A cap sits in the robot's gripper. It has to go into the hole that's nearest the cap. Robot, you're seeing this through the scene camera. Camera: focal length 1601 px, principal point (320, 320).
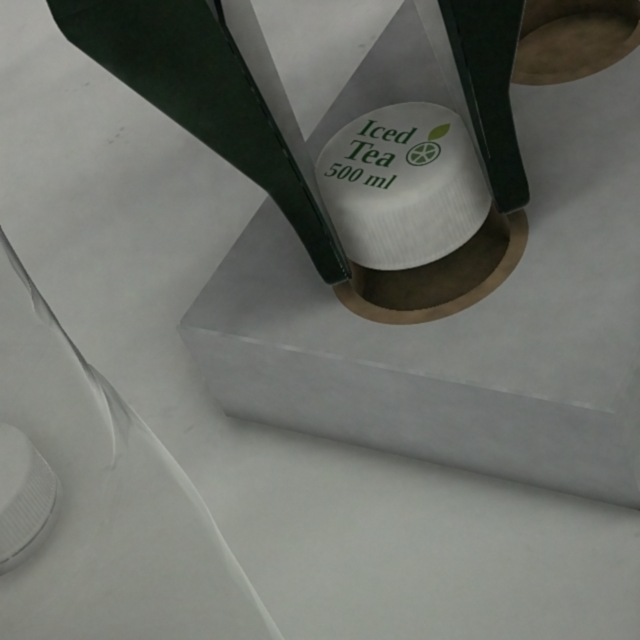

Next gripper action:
Move the cap 7.9 mm nearer to the camera. Then push it straight in.

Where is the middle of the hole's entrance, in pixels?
(427, 248)

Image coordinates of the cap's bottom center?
(412, 212)

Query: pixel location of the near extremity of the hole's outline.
(449, 302)

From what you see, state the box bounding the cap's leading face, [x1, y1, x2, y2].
[335, 158, 492, 270]

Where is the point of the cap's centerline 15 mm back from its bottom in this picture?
(389, 152)

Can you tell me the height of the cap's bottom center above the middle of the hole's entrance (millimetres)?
2.6 mm

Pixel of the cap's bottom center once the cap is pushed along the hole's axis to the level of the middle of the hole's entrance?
(416, 222)
